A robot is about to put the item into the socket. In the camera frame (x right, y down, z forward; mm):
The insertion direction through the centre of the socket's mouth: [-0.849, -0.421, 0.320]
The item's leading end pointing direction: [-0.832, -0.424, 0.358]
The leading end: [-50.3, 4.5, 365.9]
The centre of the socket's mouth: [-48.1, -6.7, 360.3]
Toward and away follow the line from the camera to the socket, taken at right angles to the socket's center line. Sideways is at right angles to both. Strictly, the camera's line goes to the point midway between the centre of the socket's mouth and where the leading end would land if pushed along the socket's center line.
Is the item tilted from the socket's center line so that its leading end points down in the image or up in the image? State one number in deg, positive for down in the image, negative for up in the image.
-1
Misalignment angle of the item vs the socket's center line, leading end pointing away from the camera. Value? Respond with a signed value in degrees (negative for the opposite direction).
+2
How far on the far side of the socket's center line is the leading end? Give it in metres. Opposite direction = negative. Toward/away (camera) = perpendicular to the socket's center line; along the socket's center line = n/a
+0.007
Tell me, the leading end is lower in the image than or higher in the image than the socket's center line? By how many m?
0.011 m lower
